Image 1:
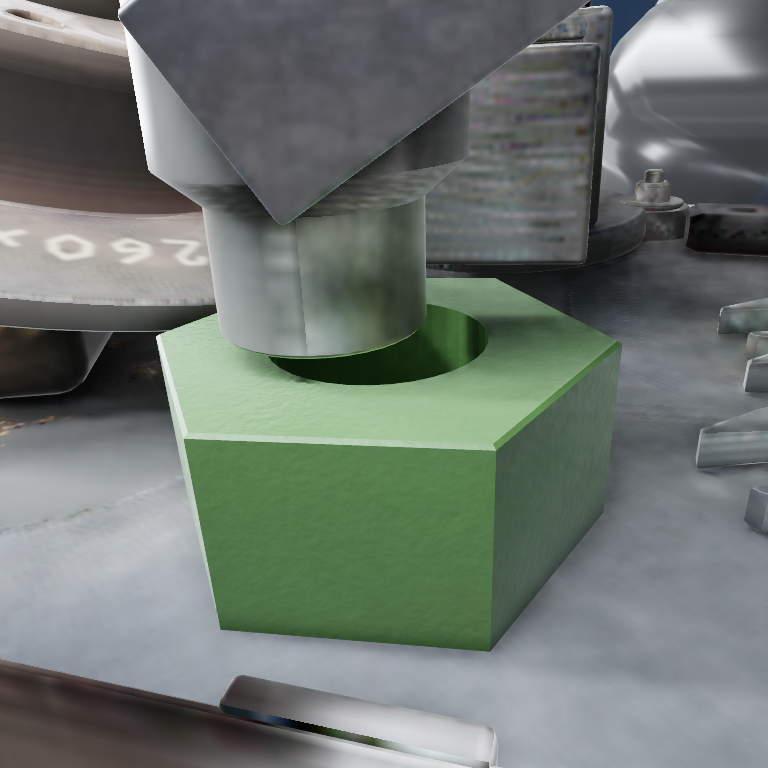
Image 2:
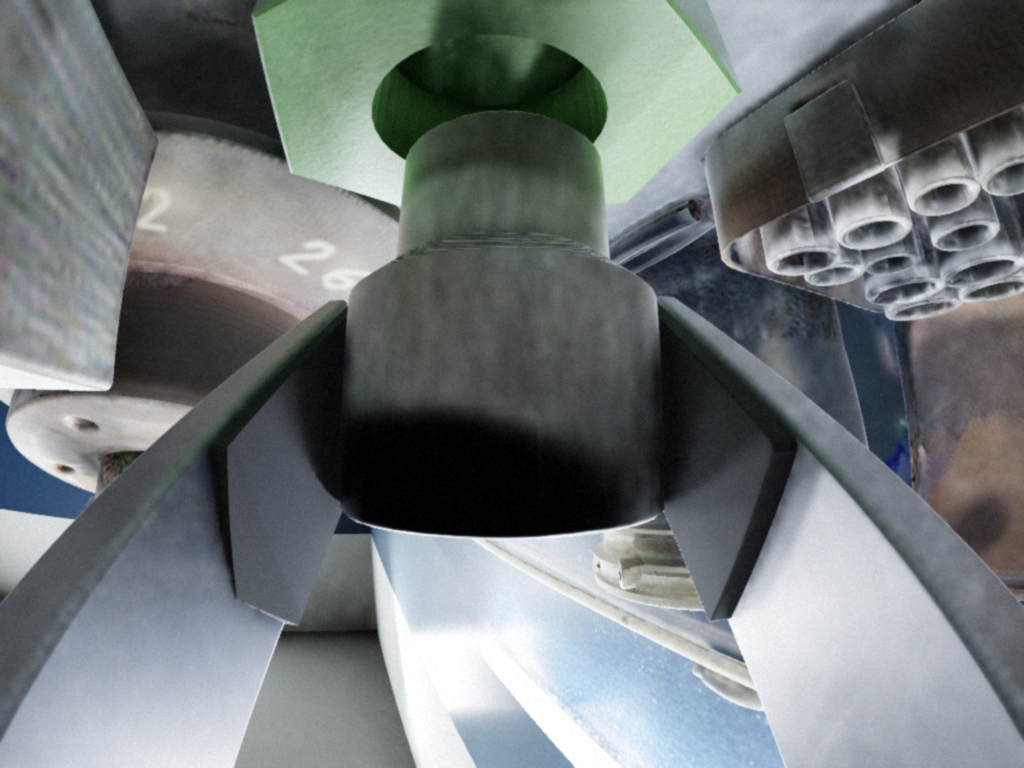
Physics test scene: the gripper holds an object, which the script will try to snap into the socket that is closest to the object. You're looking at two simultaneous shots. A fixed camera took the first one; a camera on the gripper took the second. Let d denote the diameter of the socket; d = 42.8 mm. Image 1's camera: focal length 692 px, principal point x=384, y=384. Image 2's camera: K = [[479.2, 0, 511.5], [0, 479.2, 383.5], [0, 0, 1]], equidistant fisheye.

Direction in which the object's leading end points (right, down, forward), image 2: [0.00, -0.99, 0.14]
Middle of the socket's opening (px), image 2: x=489, y=119
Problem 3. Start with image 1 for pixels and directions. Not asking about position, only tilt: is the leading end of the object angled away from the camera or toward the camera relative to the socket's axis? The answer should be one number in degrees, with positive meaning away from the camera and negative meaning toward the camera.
-1
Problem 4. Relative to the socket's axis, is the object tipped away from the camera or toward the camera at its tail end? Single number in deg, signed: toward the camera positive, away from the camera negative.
-1
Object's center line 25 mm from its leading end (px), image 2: x=502, y=287
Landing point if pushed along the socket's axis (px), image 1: x=326, y=346
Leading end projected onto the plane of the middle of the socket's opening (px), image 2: x=503, y=149
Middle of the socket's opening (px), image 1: x=377, y=337
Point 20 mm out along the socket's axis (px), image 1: x=371, y=235
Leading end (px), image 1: x=324, y=321
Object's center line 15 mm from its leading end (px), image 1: x=318, y=242
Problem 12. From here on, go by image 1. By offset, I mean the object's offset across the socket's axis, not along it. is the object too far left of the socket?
yes
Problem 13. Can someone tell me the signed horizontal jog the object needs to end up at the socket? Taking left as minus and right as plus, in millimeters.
+9.8 mm
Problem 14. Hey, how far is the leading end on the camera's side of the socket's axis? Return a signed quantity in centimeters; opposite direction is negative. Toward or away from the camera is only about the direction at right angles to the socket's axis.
+0.27
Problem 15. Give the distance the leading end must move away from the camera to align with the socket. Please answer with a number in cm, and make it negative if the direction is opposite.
+0.27
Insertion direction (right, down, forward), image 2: [-0.02, -0.99, 0.13]
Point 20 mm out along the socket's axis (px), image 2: x=489, y=212
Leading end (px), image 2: x=503, y=169
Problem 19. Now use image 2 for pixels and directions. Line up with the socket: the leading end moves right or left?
Left
